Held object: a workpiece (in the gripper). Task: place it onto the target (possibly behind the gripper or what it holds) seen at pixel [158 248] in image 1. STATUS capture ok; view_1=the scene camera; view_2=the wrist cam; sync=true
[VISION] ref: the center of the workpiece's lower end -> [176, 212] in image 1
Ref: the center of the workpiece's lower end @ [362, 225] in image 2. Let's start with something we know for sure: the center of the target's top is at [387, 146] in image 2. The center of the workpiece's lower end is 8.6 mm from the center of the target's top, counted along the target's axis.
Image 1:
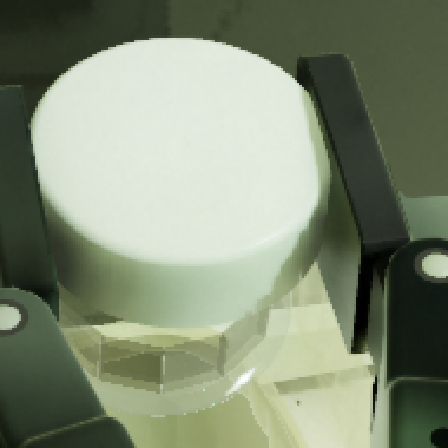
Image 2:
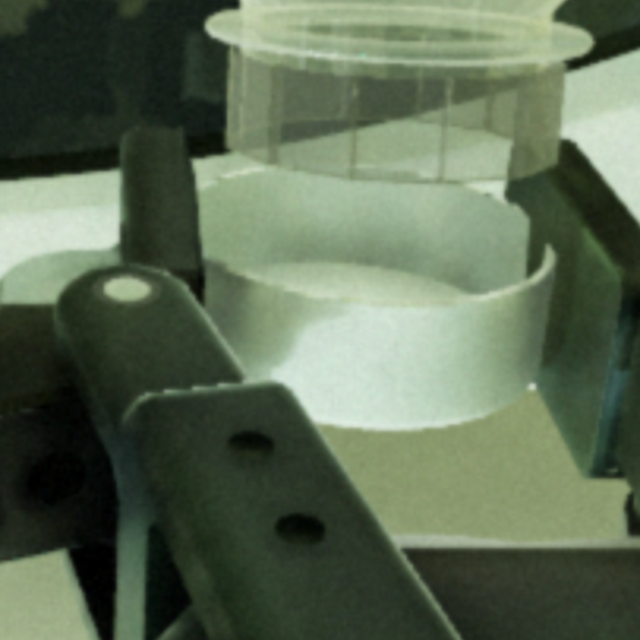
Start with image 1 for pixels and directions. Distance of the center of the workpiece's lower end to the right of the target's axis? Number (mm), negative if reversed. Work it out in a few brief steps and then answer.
Leading end at [176, 212], target at [158, 248]
Gap along the axis ≈ 8.6 mm
Pushed straight on, it lands at [173, 246]
Its miss has a component of 15.2 px to the right
Scale that way ≈ 7.21 px/mm
Offset = 15.2 / 7.21 = 2.1 mm
So: 2.1
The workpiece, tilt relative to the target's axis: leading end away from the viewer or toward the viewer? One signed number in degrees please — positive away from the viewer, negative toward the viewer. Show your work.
If it were straight, the workpiece would be seen about 34° from end-on
It's seen about 41° from end-on
Its tail end leans 41 - 34 = 7° away from the viewer, so its leading end points toward the viewer
So: -7
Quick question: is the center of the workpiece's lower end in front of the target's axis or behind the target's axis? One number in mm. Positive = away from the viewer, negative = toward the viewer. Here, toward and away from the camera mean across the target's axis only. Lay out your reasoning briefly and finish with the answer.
Image 1: leading end at [176, 212], target at [158, 248]
Image 2: leading end at [362, 225], target at [387, 146]
Let g be the gap along the axis, d the offset away from image 1's camera, and s the offset to the right in image 1
s ≈ 2.1 mm
In image 1 it looks 5.1 mm out along the axis: 0.55 g + 0.84 d - 0.01 s = 5.1
In image 2 it looks 8.5 mm out along the axis: 0.98 g - 0.18 d + 0.08 s = 8.5
Solving: g = 8.6 mm, d = 0.5 mm
So: 0.5
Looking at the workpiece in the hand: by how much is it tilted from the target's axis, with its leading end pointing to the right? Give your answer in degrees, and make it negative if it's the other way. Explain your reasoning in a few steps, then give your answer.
Leading end at [176, 212]
10 mm back along its center line: [179, 161]
If it were straight, that would be at [179, 168]
The difference has a component of 1.2 px to the left
At about 7.64 px/mm, that's 1.2 / 7.64 = 0.2 mm
Its tail end leans asin(0.2 / 10) = 1° that way, so its leading end points to the right
So: 1
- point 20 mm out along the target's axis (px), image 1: [164, 164]
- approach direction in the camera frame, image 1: [-0.06, 0.49, 0.87]
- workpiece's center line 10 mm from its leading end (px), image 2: [354, 310]
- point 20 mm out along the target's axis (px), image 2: [376, 327]
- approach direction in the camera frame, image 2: [0.02, -0.98, -0.21]
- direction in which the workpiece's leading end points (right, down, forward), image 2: [0.04, -0.94, -0.33]
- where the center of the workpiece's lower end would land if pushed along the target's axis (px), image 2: [367, 146]
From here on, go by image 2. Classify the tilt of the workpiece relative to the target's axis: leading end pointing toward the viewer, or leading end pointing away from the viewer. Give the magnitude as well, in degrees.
7° toward
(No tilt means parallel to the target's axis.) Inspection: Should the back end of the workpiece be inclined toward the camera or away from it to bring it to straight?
The back end should be inclined 7° toward the camera.
